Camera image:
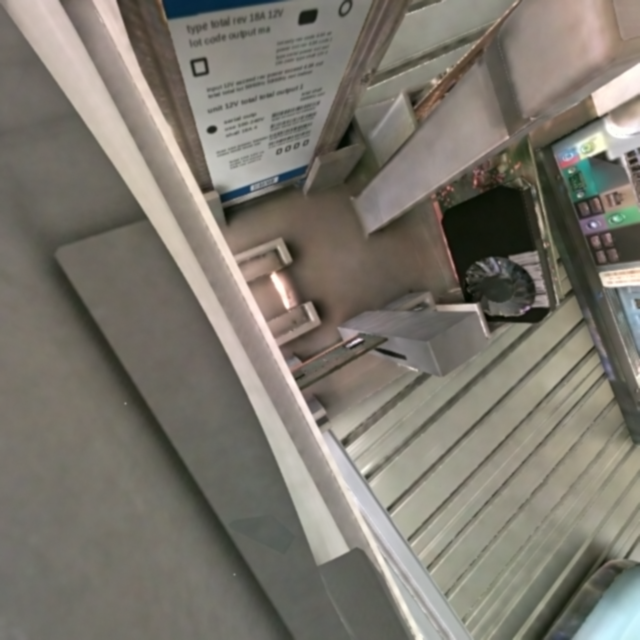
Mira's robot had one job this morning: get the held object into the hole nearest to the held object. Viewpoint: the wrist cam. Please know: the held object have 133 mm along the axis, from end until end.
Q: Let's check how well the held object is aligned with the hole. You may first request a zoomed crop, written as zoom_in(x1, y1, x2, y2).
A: zoom_in(270, 260, 450, 440)
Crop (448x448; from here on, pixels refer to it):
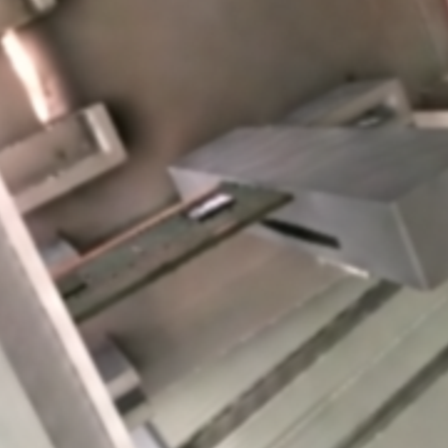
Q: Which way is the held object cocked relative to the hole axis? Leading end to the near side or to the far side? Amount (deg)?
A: 0°
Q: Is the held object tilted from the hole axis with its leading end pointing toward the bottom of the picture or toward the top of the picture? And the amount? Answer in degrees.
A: 0°
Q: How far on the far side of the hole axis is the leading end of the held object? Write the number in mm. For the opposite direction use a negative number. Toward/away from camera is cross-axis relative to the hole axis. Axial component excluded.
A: 1.9
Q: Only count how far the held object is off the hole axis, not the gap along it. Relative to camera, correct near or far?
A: Near
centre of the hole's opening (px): [293, 231]
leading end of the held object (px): [255, 188]
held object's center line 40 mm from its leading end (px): [97, 277]
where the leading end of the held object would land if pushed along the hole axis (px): [260, 185]
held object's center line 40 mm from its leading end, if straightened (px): [97, 277]
